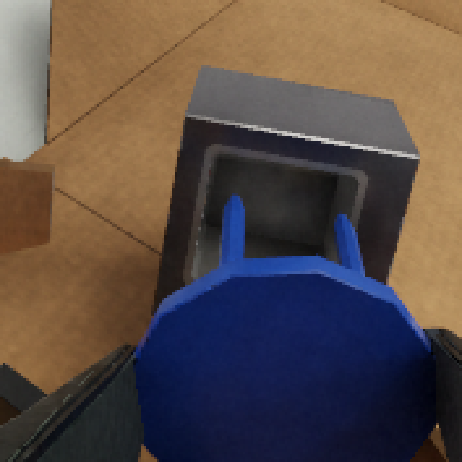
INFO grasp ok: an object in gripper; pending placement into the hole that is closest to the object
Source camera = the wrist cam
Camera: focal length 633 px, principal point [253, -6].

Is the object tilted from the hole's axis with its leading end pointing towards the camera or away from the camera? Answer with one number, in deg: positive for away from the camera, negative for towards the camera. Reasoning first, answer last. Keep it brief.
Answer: If it were straight, the object would be seen about 34° from end-on
It's seen about 38° from end-on
Its rear end leans 38 - 34 = 4° away from the camera, so its leading end points towards the camera
So: -4

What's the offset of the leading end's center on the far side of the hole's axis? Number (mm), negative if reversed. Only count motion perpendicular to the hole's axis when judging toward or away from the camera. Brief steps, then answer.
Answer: Leading end at [277, 252], hole at [273, 230]
Gap along the axis ≈ 1.5 mm
Pushed straight in, it lands at [277, 248]
Its miss has a component of 18.6 px away from the camera
Scale that way ≈ 3.91 px/mm
Offset = 18.6 / 3.91 = 4.8 mm
So: 4.8

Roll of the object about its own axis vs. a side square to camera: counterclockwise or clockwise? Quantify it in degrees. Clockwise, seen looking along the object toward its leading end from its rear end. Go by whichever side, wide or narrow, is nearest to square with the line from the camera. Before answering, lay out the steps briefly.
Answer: Across its leading end, its midline runs from [219, 242] to [334, 262]
Square to the camera, that would run from [218, 254] to [336, 250]
So it's rolled about 14° clockwise
So: clockwise, 14 degrees

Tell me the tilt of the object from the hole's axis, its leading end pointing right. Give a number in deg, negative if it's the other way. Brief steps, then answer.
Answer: Leading end at [277, 252]
30 mm back along its center line: [282, 362]
If it were straight, that would be at [278, 353]
The difference has a component of 3.9 px right
At about 5.52 px/mm, that's 3.9 / 5.52 = 0.7 mm
Its rear end leans asin(0.7 / 30) = 1° that way, so its leading end points left
So: -1
